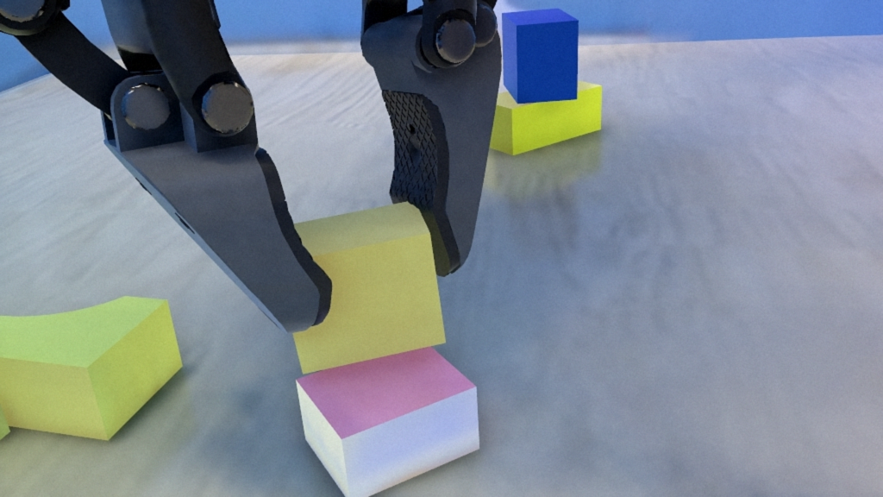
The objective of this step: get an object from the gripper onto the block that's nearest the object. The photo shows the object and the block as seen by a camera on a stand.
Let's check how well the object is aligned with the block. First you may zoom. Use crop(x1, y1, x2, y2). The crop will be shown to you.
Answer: crop(220, 157, 560, 497)
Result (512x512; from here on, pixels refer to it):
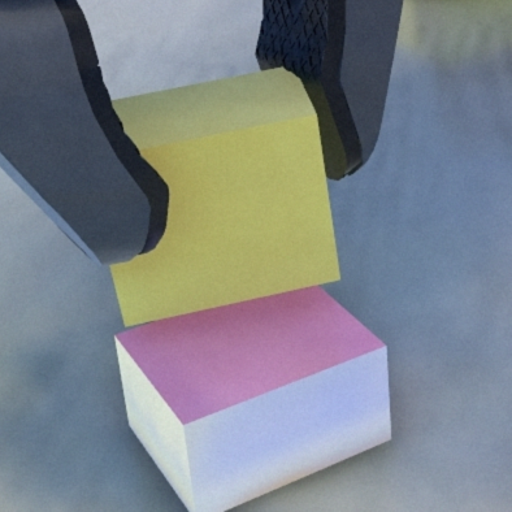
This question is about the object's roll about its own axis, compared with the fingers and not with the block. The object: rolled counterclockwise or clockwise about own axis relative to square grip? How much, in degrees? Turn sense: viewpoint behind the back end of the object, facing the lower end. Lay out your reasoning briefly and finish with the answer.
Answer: Across its lower end, its midline runs from (121, 293) to (328, 248)
Square in the fingers, that would run from (128, 311) to (316, 233)
So it's rolled about 18° clockwise
=> Clockwise, 18°
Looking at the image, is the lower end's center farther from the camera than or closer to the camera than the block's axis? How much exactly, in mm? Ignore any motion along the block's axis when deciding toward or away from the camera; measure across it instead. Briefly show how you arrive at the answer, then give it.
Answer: Lower end at (226, 270), block at (247, 340)
Gap along the axis ≈ 3.6 mm
Pushed straight on, it lands at (228, 292)
Its miss has a component of 49.6 px farther from the camera
Scale that way ≈ 3.88 px/mm
Offset = 49.6 / 3.88 = 12.8 mm
=> Farther, 12.8 mm
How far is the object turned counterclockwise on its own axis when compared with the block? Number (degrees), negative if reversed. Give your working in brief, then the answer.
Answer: Across its lower end, its midline runs from (121, 293) to (328, 248)
Matched to the block, that would run from (128, 310) to (316, 233)
So it's rolled about 18° clockwise
=> -18
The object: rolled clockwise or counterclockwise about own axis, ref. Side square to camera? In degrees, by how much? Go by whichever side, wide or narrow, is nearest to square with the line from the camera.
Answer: Counterclockwise, 2°
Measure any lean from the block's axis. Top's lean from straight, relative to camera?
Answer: 3° toward the camera.
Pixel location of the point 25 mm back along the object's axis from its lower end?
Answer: (196, 116)
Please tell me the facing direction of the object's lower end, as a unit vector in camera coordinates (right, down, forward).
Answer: [0.12, 0.88, 0.46]
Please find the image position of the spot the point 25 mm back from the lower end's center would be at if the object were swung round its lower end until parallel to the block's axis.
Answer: (208, 111)
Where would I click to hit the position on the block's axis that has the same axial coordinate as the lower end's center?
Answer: (245, 317)
